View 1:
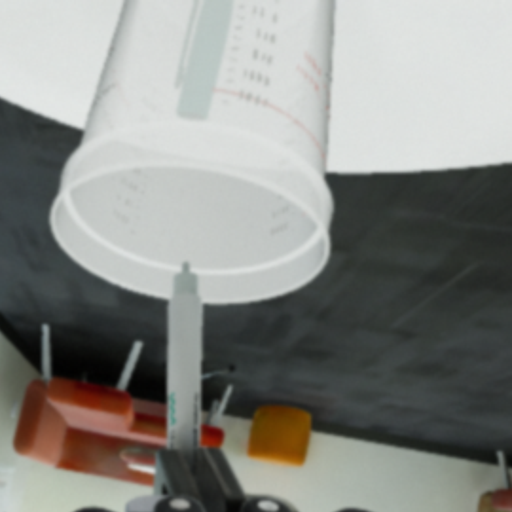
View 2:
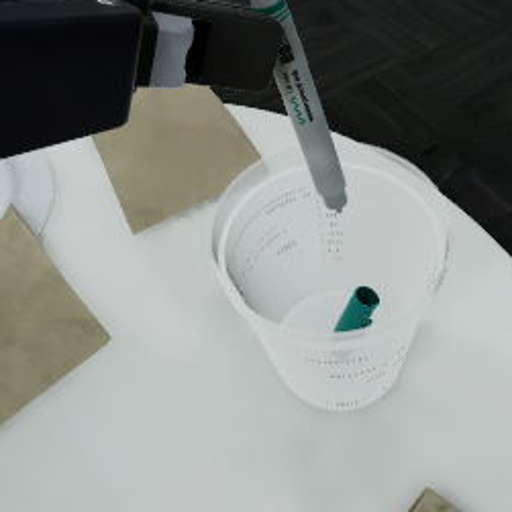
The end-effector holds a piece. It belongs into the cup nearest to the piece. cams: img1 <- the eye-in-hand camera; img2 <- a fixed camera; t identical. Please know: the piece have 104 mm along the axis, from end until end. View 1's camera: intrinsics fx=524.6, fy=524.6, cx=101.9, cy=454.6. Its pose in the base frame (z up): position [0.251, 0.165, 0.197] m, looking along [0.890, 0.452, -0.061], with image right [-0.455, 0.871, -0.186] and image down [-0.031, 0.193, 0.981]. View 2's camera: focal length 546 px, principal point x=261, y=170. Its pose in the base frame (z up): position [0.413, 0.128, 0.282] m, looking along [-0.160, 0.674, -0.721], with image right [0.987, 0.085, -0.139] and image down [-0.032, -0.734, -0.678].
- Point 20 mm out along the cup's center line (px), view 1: x=173, y=306
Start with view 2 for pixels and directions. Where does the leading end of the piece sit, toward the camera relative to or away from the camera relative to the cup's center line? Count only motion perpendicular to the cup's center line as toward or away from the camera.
Away
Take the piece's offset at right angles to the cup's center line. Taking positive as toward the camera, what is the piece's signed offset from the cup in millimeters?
-4.8 mm
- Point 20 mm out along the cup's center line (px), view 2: x=323, y=190
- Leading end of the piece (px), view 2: x=340, y=212
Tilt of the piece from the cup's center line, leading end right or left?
Right
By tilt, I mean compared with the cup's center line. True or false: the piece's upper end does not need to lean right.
false
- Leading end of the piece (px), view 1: x=185, y=262
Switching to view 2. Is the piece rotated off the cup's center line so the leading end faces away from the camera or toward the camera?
Toward
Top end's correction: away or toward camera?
toward
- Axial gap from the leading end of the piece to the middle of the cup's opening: 0.5 mm
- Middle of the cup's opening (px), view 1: x=183, y=250
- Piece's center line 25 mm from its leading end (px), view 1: x=184, y=326
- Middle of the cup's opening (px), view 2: x=326, y=223
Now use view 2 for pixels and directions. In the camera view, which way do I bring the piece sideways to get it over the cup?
To the left
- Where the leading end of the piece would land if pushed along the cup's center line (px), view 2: x=340, y=213
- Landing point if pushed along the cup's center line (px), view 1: x=186, y=260
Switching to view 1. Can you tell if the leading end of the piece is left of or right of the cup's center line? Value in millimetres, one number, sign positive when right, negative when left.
+1.5
